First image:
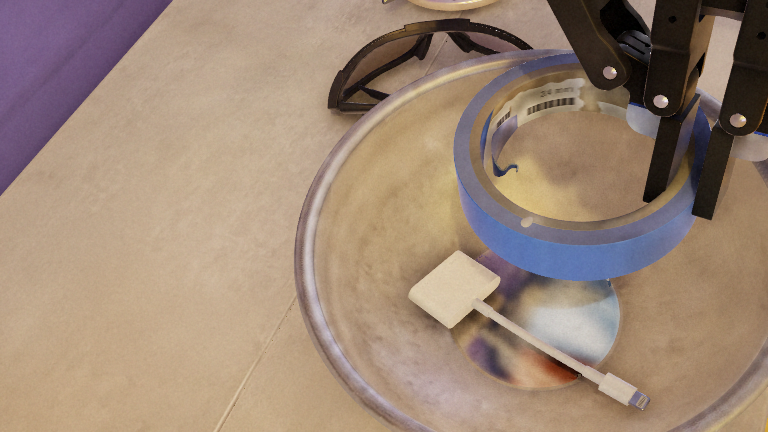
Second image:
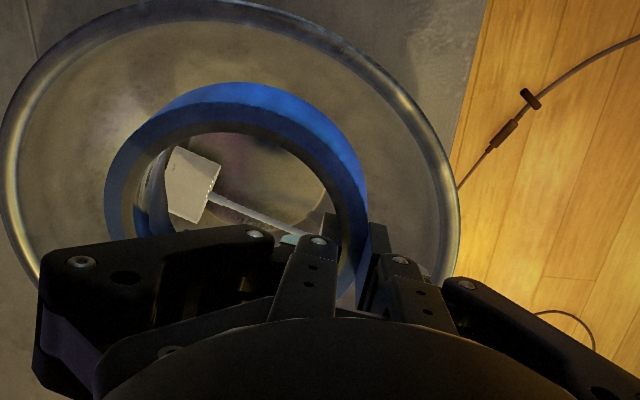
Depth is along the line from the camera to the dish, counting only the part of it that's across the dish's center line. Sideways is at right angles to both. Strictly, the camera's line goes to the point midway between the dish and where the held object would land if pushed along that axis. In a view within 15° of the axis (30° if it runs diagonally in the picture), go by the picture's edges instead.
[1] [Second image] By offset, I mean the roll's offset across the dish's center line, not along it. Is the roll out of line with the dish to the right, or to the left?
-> right
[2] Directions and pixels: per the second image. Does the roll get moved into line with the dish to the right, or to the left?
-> left
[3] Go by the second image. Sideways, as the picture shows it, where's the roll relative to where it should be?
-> Too far right
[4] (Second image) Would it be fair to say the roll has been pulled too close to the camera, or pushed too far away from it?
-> pulled
